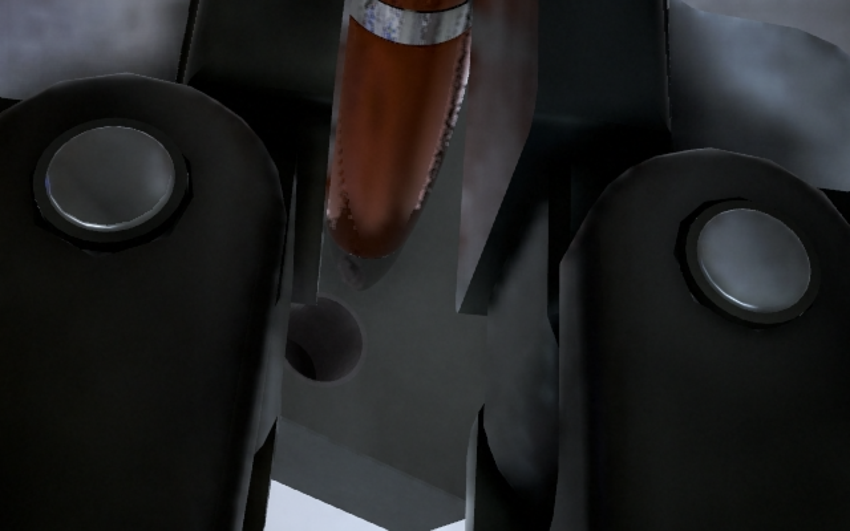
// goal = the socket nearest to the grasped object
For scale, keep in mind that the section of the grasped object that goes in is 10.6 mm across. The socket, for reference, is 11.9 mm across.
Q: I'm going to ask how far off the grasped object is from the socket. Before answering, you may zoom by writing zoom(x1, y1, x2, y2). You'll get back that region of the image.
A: zoom(150, 130, 500, 480)
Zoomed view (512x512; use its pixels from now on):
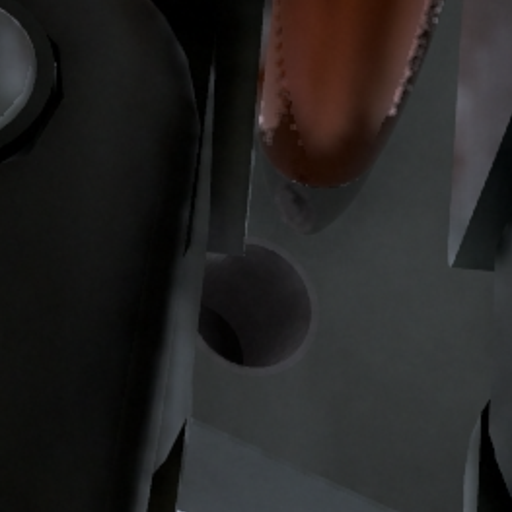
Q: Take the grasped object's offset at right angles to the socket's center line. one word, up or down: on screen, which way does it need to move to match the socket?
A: down
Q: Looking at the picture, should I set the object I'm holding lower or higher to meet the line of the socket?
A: lower
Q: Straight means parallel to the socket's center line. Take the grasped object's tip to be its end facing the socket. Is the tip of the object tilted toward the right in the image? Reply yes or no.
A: yes
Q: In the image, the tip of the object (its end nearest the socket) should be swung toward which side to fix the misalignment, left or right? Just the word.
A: left
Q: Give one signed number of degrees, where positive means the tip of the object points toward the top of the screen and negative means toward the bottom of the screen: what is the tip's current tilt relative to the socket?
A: -3.1
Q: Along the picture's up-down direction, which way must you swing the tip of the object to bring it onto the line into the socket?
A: Upward
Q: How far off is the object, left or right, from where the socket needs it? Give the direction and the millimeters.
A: 1.3 mm right
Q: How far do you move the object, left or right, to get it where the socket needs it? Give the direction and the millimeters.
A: 1.3 mm left
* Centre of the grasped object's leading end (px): (304, 217)
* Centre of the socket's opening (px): (251, 304)
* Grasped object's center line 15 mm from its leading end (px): (321, 132)
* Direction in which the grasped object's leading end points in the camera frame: [-0.15, 0.46, 0.88]
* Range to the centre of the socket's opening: 13.3 cm
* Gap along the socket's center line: 8.6 mm
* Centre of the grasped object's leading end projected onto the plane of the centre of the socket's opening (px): (267, 250)
